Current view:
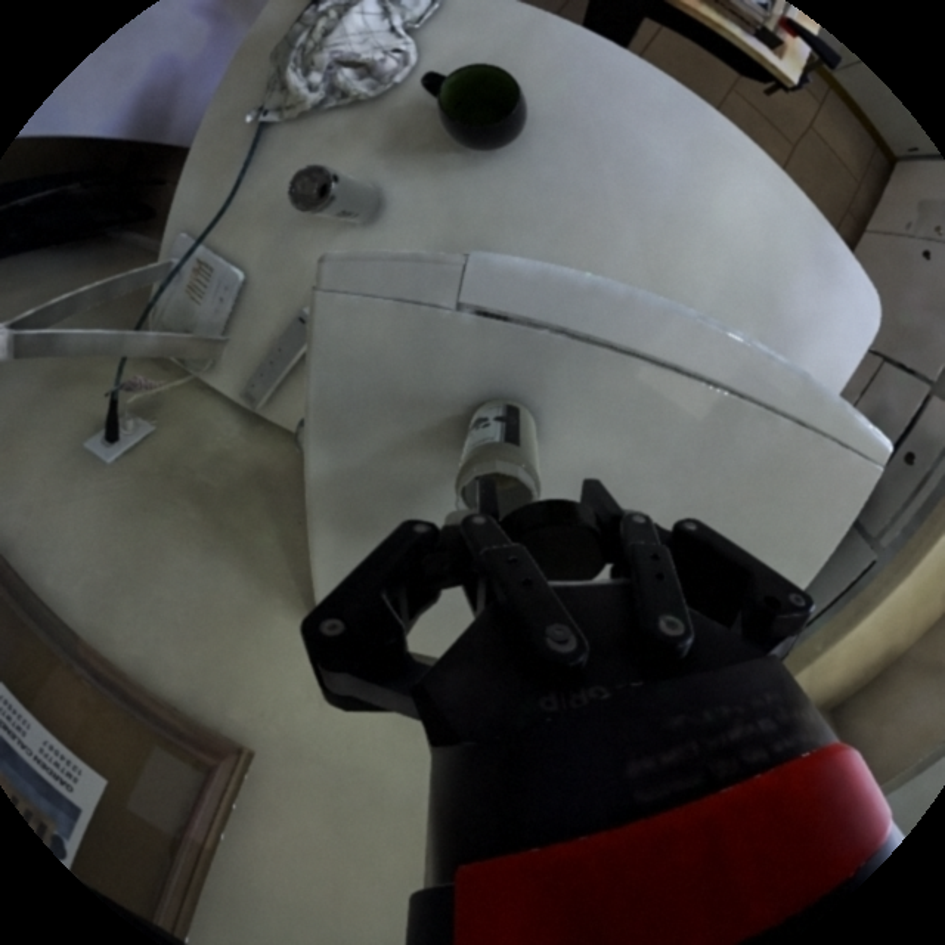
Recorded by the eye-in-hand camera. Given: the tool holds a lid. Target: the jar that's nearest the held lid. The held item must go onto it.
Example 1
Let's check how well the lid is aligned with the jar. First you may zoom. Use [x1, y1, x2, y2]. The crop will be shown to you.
[390, 420, 690, 720]
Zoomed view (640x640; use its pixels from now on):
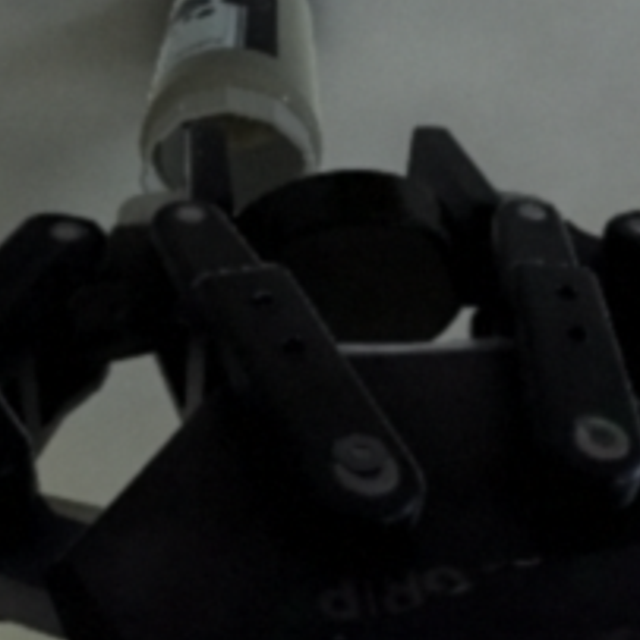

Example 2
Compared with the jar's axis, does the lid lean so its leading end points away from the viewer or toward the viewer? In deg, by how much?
Toward, 9°

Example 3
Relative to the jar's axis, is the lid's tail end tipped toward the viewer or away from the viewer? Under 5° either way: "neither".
Away

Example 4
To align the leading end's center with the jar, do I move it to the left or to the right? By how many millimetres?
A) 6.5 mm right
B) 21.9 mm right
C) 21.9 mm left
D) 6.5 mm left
C

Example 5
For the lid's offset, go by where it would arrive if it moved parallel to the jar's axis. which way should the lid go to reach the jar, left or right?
left

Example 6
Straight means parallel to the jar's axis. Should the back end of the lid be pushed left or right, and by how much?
Left, 5°

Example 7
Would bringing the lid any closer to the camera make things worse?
Yes

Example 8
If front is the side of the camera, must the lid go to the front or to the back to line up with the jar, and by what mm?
To the back, 5.8 mm.

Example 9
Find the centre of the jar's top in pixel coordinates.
(227, 183)

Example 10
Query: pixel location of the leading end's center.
(337, 257)

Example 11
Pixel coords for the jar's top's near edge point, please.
(224, 106)

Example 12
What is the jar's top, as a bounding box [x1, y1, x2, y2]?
[141, 107, 315, 250]

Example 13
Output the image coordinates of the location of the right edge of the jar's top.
(316, 183)

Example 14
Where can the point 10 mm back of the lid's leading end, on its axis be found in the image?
(344, 300)

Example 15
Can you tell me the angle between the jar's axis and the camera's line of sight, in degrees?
35°

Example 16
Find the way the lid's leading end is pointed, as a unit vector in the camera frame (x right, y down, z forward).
[0.01, -0.63, 0.78]

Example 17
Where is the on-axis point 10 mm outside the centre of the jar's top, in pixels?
(224, 211)

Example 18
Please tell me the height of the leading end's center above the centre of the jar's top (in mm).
31.6 mm

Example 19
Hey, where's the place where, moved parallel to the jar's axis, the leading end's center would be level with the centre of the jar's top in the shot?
(329, 161)
